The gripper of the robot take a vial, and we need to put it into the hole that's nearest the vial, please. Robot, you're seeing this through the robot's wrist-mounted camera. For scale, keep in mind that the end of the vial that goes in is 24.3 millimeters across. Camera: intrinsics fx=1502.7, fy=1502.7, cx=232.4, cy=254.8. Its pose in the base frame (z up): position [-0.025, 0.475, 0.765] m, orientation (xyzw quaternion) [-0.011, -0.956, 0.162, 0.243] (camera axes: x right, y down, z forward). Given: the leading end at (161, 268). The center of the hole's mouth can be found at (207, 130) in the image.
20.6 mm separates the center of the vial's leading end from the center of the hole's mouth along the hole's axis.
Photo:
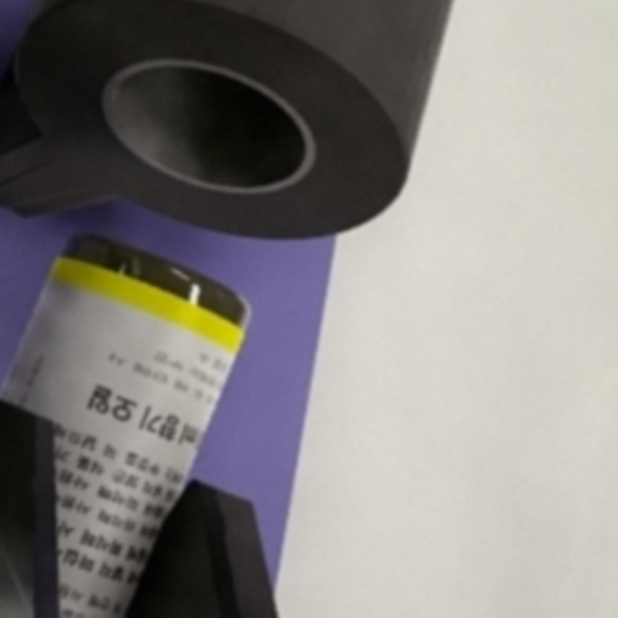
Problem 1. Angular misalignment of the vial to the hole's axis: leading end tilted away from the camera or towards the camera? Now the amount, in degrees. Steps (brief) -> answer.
If it were straight, the vial would be seen about 63° from end-on
It's seen about 83° from end-on
Its rear end leans 83 - 63 = 20° away from the camera, so its leading end points towards the camera
Answer: towards, 20°
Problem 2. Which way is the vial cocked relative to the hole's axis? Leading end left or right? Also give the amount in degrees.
right, 3°
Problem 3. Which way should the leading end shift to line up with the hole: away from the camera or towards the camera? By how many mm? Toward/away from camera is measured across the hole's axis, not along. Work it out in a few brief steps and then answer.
Leading end at (161, 268), hole at (207, 130)
Gap along the axis ≈ 20.6 mm
Pushed straight in, it lands at (209, 129)
Its miss has a component of 0.9 px towards the camera
Scale that way ≈ 4.27 px/mm
Offset = 0.9 / 4.27 = 0.2 mm
Answer: away, 0.2 mm
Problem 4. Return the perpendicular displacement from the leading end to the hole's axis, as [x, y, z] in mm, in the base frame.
[0.2, -0.1, -0.3]
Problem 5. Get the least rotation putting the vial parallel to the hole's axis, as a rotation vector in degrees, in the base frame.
[18, -8, -3]
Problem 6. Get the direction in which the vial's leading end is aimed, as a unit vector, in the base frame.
[-0.34, -0.88, 0.34]
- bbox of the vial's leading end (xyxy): [69, 229, 253, 306]
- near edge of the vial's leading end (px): (164, 256)
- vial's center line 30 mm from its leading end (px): (65, 506)
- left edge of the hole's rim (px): (111, 96)
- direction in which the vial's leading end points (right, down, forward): [0.37, -0.92, 0.14]
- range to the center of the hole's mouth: 18.9 cm
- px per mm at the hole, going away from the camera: 4.3
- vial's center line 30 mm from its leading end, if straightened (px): (82, 500)
